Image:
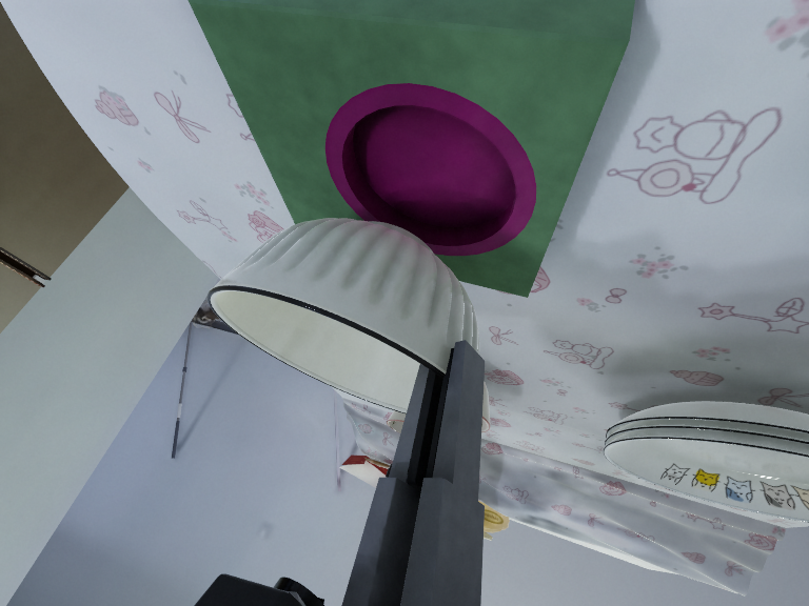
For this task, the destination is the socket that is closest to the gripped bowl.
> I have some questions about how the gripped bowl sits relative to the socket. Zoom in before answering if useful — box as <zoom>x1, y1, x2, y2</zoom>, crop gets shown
<zoom>170, 70, 630, 530</zoom>
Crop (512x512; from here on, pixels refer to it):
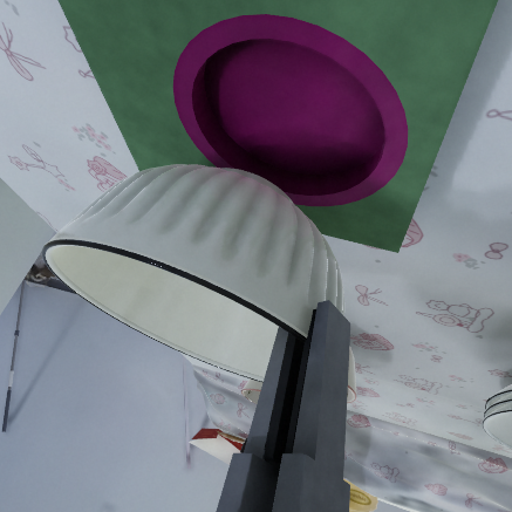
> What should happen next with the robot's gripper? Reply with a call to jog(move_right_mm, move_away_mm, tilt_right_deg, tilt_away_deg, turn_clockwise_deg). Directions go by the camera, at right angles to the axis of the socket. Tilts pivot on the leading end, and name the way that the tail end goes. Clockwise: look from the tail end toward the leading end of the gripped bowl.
jog(1.4, -32.9, 2, -3, 0)
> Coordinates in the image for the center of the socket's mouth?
(284, 131)
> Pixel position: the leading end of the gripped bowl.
(249, 203)
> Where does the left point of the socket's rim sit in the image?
(192, 89)
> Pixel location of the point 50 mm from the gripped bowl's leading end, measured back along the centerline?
(203, 301)
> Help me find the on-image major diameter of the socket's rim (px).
203 px
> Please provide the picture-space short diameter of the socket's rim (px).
144 px
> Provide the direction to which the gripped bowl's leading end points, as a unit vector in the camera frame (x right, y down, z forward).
[0.36, -0.84, 0.40]
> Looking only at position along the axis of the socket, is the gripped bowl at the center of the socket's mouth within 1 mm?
no
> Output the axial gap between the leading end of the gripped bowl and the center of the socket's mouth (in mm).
16.5 mm
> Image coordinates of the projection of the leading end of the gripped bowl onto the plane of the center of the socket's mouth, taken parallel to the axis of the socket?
(261, 175)
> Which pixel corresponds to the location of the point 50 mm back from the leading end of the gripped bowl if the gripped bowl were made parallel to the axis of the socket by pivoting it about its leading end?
(207, 301)
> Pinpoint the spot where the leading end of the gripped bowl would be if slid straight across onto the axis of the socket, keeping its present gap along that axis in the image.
(271, 161)
